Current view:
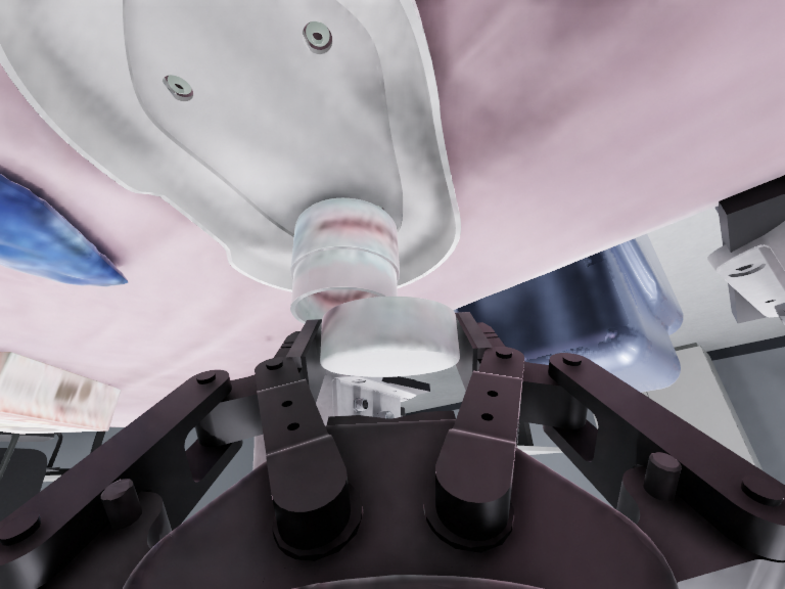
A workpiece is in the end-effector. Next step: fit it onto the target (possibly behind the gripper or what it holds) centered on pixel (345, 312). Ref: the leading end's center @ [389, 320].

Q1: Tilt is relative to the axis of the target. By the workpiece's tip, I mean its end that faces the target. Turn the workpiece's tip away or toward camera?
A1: away
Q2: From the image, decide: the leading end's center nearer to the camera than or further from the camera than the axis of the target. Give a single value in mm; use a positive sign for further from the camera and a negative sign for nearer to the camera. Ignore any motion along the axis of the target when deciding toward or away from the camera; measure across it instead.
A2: -1
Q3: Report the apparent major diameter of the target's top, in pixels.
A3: 107 px
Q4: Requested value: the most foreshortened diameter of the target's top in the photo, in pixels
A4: 44 px
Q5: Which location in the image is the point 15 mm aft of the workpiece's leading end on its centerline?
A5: [390, 355]
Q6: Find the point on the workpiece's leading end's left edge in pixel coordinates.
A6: [322, 321]
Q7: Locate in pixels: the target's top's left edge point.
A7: [290, 313]
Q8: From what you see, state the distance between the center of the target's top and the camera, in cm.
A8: 15.4 cm
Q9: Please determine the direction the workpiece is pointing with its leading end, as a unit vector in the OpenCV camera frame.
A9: [-0.03, -0.92, 0.38]
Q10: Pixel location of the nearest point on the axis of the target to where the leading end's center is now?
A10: [345, 322]
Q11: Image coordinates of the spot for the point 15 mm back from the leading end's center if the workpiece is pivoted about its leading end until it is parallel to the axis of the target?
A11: [390, 354]
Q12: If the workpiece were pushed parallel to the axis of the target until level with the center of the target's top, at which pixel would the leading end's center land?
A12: [388, 311]
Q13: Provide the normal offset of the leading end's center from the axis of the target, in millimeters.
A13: 19 mm
